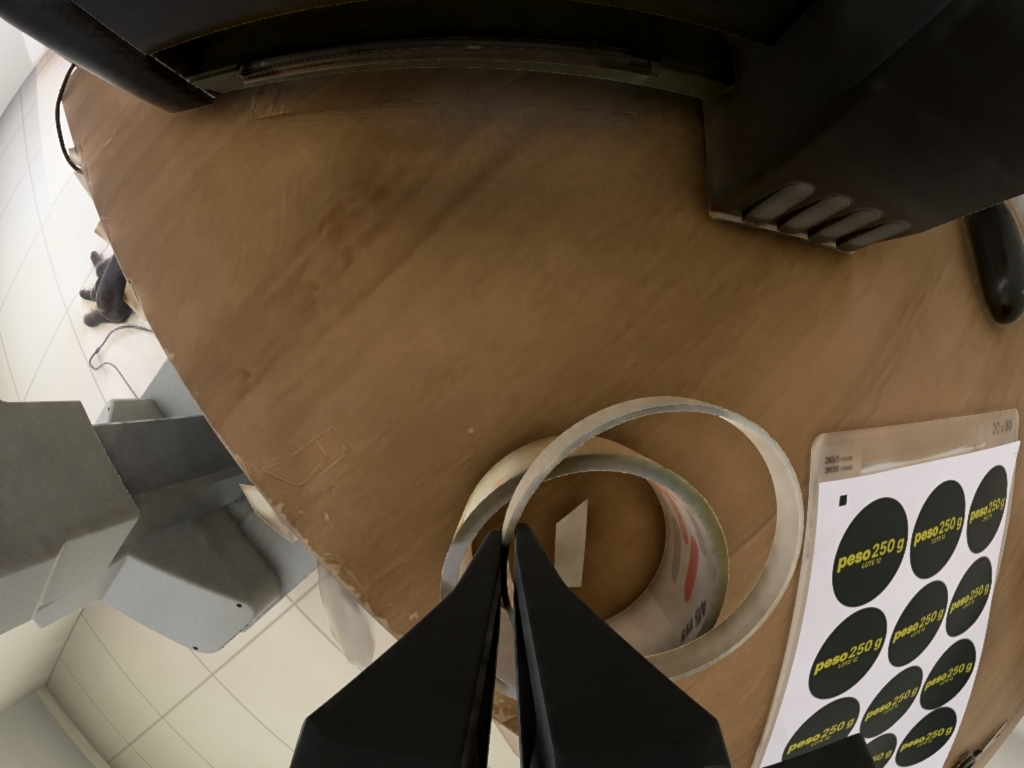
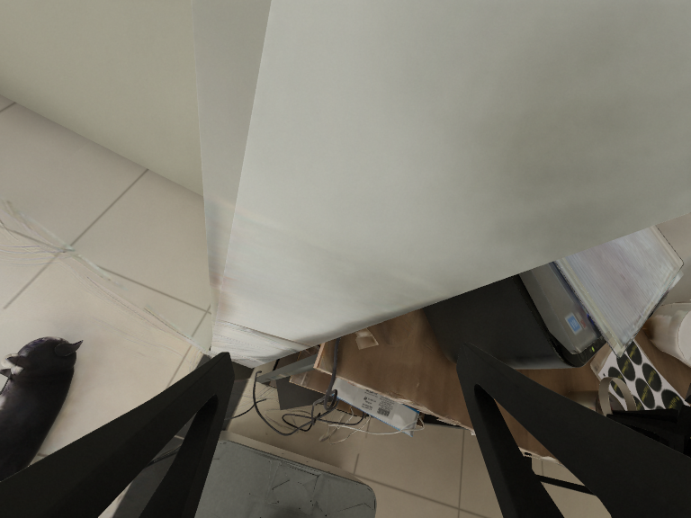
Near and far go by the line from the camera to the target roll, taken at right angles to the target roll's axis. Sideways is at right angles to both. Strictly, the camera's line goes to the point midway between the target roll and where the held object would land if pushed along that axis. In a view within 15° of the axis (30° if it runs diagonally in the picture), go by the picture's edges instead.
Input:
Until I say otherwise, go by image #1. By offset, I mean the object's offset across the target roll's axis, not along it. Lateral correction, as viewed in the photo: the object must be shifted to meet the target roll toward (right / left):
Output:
Left
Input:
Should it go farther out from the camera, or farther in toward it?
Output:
Farther out from the camera, 7.7 mm.
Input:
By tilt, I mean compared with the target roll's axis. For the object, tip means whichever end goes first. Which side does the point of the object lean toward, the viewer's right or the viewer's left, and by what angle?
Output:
The viewer's right, 3°
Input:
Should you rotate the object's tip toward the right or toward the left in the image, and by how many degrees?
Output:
Toward the left, 3°
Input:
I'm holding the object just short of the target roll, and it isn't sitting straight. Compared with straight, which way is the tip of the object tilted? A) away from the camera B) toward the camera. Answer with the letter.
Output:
B
